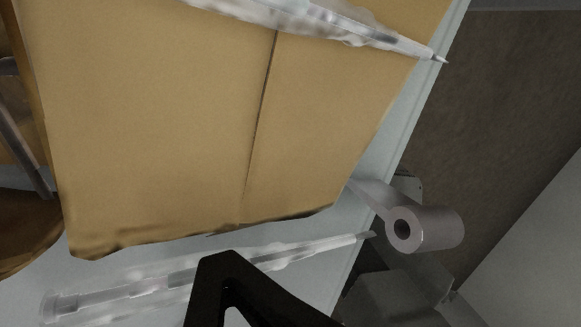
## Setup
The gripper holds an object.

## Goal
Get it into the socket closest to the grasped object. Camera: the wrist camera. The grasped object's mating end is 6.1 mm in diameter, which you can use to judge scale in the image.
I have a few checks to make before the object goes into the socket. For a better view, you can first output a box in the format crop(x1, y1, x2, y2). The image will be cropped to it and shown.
crop(330, 150, 450, 270)
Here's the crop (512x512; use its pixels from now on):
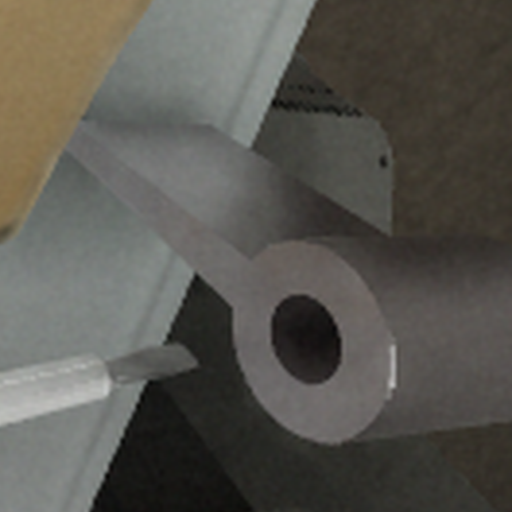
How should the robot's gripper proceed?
Swing the object's tail end 6 degrees up in the image and 2 degrees farther from the camera, pivoting on its leading end. Move the object 9 mm closer to the camera. Then guide it straight in.
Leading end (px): (187, 354)
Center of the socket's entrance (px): (304, 339)
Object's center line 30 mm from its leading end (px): (13, 395)
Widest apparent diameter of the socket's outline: 94 px
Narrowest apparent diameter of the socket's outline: 68 px
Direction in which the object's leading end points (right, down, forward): [0.90, -0.04, 0.44]
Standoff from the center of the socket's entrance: 13 mm
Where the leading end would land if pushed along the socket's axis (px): (258, 348)
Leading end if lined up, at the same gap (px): (231, 345)
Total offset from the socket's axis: 9 mm
